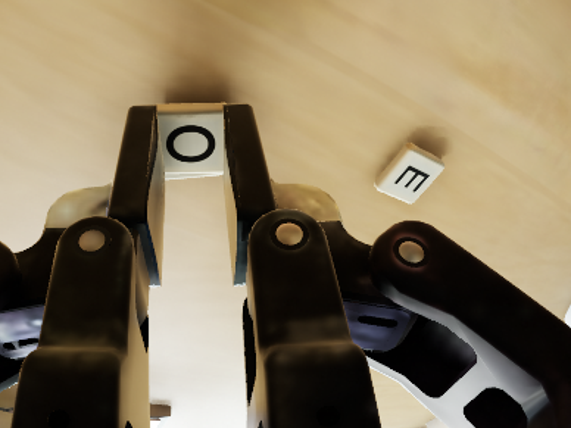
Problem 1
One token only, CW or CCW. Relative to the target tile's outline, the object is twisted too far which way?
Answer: CW
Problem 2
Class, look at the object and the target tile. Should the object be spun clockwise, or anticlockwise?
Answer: anticlockwise
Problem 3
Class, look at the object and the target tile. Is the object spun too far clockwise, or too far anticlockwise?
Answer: clockwise
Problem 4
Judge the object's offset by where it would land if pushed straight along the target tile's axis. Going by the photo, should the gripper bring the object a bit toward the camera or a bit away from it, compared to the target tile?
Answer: A bit away from the camera, 8.5 mm.
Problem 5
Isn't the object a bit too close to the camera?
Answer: Yes
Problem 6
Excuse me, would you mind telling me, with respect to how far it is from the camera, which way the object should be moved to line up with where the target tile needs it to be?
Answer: Farther from the camera
